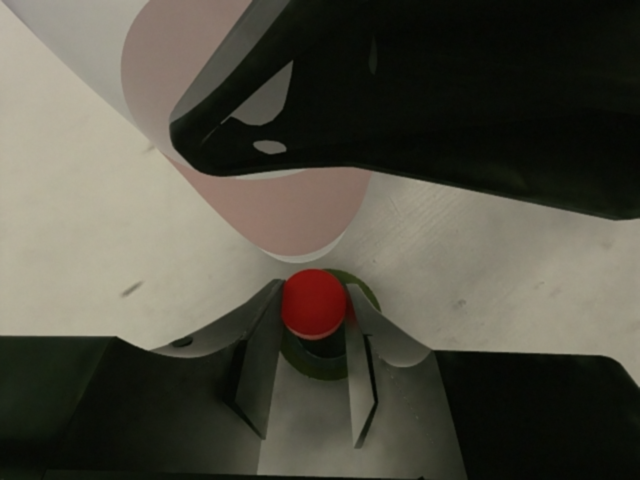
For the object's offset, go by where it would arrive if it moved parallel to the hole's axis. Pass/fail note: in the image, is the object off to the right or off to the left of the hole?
Off to the left

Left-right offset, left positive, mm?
7.2 mm

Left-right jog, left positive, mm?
-7.2 mm

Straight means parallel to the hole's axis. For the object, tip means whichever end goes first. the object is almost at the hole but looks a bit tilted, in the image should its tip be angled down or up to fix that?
its tip should be angled up.

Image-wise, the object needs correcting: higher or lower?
Lower
